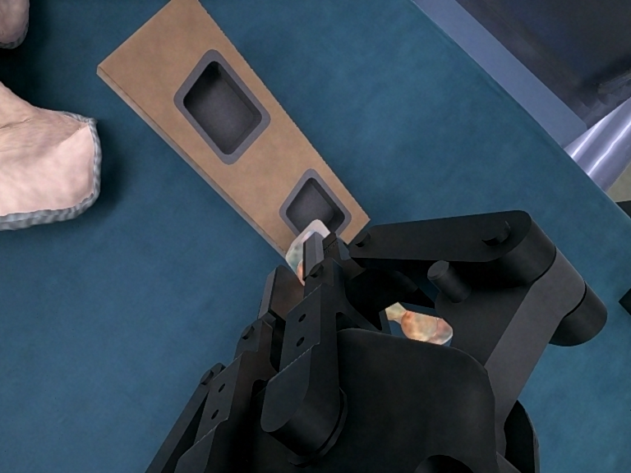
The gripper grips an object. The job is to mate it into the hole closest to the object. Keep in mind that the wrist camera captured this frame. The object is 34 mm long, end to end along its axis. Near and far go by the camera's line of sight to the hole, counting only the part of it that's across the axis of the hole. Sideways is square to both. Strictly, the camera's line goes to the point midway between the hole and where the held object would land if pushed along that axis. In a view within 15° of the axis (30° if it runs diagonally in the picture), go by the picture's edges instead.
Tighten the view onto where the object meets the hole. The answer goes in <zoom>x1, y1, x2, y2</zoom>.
<zoom>220, 120, 470, 370</zoom>
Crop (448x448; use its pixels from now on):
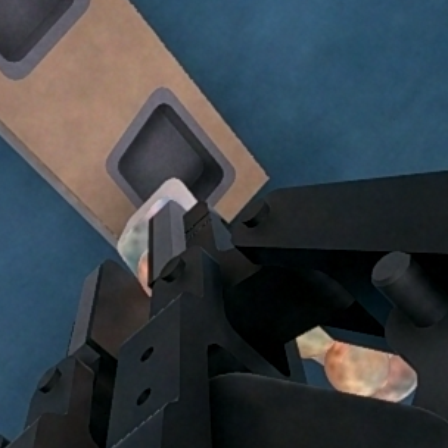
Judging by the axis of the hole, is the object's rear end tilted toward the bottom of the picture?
Yes
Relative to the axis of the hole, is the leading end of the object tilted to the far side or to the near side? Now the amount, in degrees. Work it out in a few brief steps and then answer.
Leading end at (178, 237)
10 mm back along its center line: (174, 249)
If it were straight, that would be at (196, 247)
The difference has a component of 14.8 px to the near side
At about 3.24 px/mm, that's 14.8 / 3.24 = 4.6 mm
Its rear end leans asin(4.6 / 10) = 27° that way, so its leading end points to the far side
Final answer: 27 degrees to the far side
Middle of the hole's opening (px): (169, 170)
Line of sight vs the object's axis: 19 degrees
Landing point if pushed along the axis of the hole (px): (159, 226)
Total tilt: 33 degrees
